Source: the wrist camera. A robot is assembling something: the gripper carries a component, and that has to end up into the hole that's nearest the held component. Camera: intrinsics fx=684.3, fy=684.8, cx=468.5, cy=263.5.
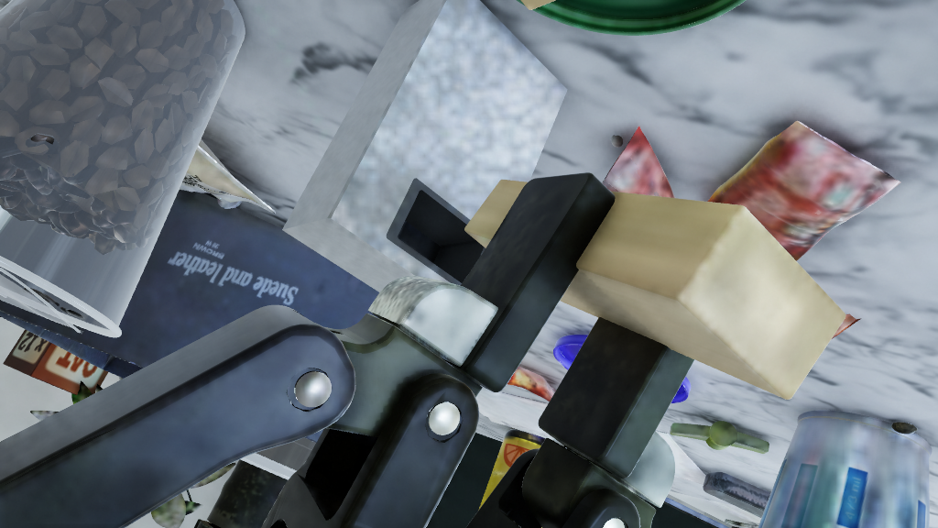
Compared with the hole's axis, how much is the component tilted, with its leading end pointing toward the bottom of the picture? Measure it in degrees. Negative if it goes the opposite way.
-10
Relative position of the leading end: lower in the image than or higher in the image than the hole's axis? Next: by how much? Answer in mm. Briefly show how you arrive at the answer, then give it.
Leading end at [520, 236], hole at [444, 238]
Gap along the axis ≈ 34.4 mm
Pushed straight in, it lands at [435, 248]
Its miss has a component of 8.5 px toward the bottom of the picture
Scale that way ≈ 3.68 px/mm
Offset = 8.5 / 3.68 = 2.3 mm
Answer: 2.3 mm lower
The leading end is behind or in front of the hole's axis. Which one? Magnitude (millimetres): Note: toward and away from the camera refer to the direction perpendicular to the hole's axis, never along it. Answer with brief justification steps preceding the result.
Leading end at [520, 236], hole at [444, 238]
Gap along the axis ≈ 34.4 mm
Pushed straight in, it lands at [435, 248]
Its miss has a component of 10.2 px toward the viewer
Scale that way ≈ 2.99 px/mm
Offset = 10.2 / 2.99 = 3.4 mm
Answer: 3.4 mm in front
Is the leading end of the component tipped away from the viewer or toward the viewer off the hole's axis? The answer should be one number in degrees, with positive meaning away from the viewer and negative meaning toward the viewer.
19
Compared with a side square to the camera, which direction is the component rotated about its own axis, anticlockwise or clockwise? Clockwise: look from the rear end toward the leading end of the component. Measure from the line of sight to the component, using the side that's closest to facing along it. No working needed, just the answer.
clockwise
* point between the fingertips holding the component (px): [626, 238]
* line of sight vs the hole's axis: 36 deg
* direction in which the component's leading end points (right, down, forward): [-0.35, -0.16, 0.92]
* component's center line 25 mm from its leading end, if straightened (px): [603, 225]
